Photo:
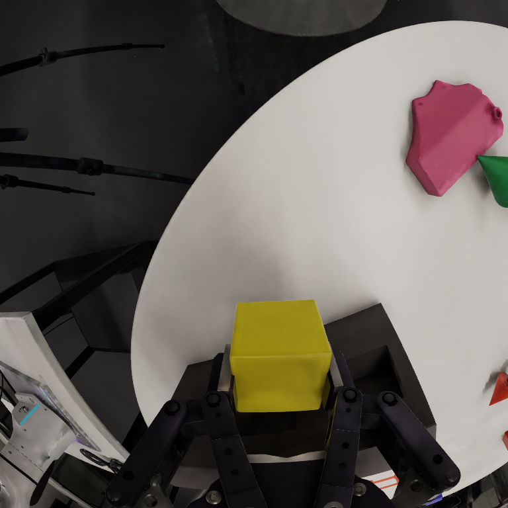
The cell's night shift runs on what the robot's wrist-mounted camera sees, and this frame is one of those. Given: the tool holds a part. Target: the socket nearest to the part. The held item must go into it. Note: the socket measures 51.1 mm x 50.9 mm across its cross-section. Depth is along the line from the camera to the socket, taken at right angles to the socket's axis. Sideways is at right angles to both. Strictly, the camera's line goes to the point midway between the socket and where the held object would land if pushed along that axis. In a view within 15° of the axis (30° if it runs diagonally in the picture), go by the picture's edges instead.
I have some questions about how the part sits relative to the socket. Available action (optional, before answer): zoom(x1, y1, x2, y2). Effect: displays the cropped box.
zoom(160, 258, 410, 508)
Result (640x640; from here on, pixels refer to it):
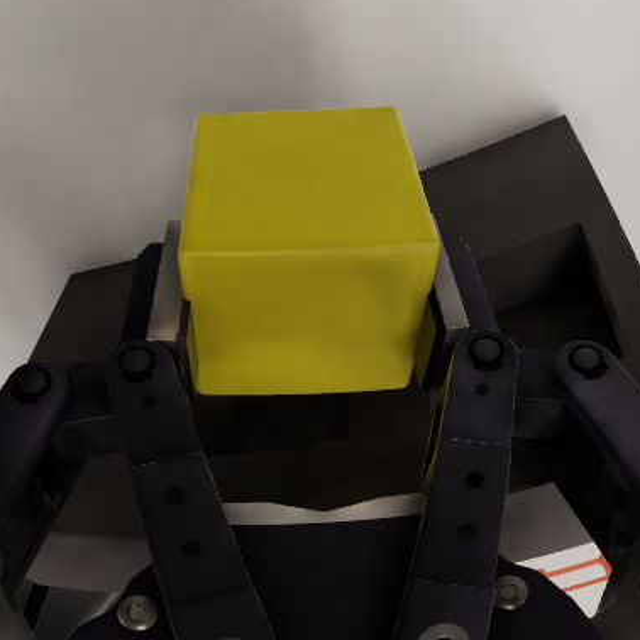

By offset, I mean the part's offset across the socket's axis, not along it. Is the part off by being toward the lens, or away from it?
Toward the lens, 14 mm.

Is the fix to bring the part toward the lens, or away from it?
Away from the lens, 14 mm.

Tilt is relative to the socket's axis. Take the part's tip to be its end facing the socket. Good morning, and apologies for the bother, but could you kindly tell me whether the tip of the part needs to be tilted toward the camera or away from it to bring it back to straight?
Toward

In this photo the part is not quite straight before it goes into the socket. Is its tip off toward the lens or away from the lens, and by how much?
Away from the lens, 16°

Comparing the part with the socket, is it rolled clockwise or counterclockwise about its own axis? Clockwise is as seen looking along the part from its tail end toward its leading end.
Counterclockwise

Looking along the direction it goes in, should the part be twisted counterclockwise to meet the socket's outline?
No.

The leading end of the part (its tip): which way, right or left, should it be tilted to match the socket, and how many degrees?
Right, 20°

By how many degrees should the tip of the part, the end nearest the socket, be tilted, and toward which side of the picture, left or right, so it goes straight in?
20° to the right

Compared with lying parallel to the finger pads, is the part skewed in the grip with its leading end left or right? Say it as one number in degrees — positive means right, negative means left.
0

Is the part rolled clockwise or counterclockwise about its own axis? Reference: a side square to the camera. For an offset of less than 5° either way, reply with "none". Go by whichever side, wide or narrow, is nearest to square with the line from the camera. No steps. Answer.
none
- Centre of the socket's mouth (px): [269, 380]
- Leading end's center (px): [299, 319]
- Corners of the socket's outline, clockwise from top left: [209, 333], [352, 299], [348, 436], [177, 460]
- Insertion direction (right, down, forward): [0.46, 0.85, 0.25]

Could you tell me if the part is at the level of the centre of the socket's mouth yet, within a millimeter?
No
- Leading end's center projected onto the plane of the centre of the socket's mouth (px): [337, 373]
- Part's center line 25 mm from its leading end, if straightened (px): [256, 254]
